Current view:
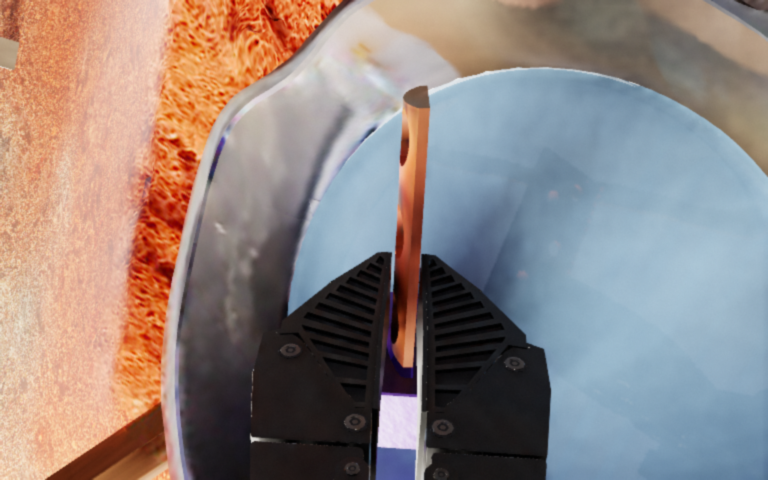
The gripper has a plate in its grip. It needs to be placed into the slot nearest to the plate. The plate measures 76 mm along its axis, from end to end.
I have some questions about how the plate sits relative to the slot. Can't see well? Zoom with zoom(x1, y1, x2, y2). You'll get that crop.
zoom(190, 0, 660, 470)
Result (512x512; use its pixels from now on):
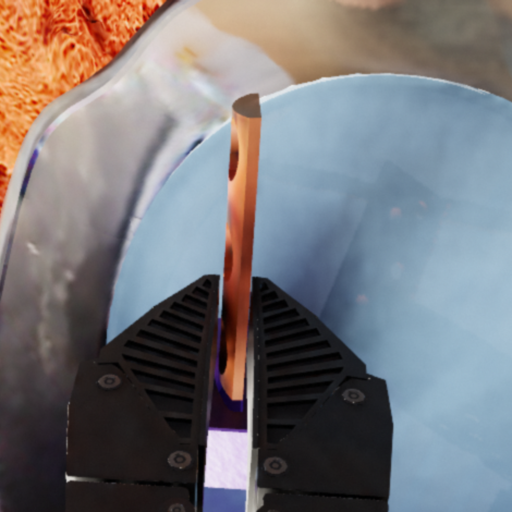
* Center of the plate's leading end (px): (230,367)
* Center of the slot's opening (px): (229,367)
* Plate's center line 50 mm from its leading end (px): (238,202)
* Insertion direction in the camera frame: [-0.03, 0.85, 0.52]
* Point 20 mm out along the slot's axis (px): (232,312)
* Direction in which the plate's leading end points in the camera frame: [-0.03, 0.93, 0.36]
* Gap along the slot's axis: 2.2 mm
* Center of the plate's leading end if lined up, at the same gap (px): (229,362)
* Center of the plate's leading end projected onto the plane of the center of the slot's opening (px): (230,373)

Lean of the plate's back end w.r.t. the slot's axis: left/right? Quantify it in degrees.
Left, 1 degree

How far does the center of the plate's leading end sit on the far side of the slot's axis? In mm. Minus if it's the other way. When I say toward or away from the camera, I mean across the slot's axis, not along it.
-2.5

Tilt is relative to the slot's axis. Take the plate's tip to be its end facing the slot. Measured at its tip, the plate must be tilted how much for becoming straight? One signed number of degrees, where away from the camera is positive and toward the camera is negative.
+10°

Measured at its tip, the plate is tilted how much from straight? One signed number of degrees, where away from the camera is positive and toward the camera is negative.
-10°
